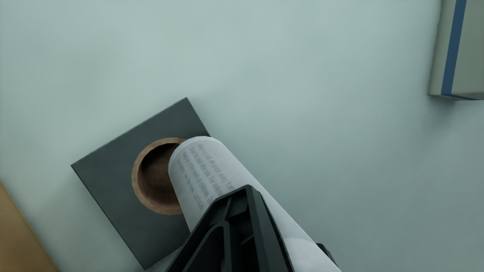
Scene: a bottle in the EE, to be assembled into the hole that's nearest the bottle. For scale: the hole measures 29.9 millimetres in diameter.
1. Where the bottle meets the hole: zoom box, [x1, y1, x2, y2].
[120, 70, 300, 250]
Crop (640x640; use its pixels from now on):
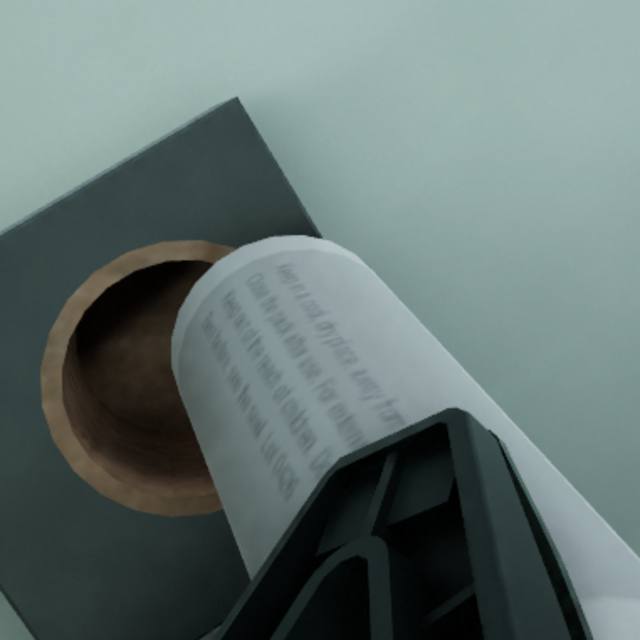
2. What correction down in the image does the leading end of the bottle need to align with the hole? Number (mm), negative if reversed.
+5.9
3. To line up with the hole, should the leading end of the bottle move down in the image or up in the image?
down
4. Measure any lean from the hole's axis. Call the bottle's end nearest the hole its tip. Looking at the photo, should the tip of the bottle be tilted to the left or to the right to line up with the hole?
To the right.
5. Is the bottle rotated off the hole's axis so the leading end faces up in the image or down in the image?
up
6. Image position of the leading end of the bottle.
(280, 336)
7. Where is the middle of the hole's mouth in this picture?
(186, 379)
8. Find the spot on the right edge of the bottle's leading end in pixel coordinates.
(384, 327)
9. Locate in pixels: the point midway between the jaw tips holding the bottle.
(536, 586)
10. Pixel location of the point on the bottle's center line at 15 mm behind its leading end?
(311, 384)
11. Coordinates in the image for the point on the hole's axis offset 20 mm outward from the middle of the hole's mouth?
(193, 414)
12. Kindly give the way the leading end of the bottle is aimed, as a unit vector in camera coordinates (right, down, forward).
[-0.34, -0.29, 0.90]
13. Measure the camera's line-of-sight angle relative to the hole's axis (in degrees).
11
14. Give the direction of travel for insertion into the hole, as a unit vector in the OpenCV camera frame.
[-0.23, -0.08, 0.97]
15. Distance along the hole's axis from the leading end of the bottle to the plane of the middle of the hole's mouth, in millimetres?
Hard to tell from nearly end-on: probably 3 to 20 mm. A side view would settle it.
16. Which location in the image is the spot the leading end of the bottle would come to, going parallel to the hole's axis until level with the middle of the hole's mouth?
(276, 329)
